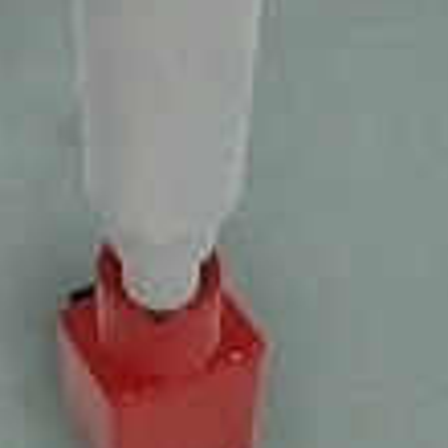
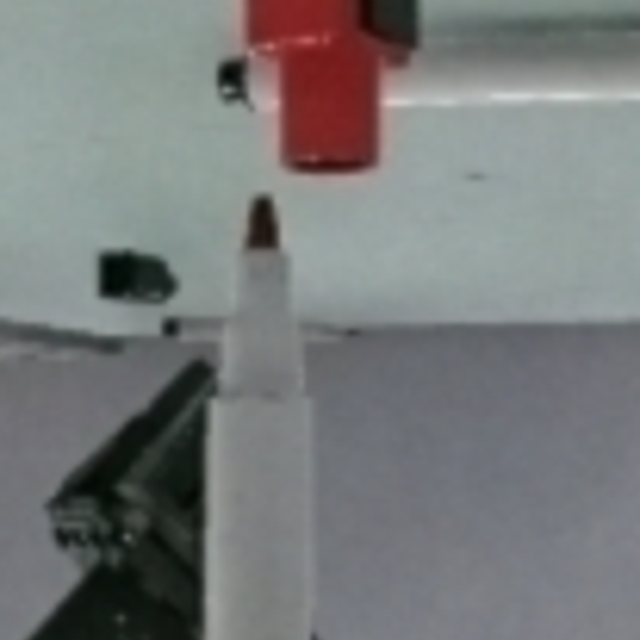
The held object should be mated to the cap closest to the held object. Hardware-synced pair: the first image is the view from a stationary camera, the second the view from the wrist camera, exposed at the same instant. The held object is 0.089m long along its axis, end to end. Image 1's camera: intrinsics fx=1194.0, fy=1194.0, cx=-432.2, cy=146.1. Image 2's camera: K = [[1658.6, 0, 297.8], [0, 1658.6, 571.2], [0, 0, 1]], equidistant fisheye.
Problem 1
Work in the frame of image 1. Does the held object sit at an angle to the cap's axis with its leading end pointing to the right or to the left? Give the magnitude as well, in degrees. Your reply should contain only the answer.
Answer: 0 degrees
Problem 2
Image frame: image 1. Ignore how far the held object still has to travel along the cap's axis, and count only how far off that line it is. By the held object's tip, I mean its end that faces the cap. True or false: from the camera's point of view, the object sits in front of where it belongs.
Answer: True
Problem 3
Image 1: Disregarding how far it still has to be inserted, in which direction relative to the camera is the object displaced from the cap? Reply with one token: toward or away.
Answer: toward
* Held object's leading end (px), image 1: (159, 316)
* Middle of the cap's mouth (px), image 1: (157, 267)
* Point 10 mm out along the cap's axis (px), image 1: (158, 197)
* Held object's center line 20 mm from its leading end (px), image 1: (162, 166)
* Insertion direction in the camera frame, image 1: [0.35, 0.60, 0.72]
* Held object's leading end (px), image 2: (262, 194)
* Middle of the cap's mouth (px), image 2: (330, 166)
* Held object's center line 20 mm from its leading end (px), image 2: (261, 419)
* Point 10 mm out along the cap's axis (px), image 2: (330, 278)
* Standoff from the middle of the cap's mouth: 2.5 mm
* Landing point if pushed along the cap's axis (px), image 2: (262, 167)
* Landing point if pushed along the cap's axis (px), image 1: (159, 332)
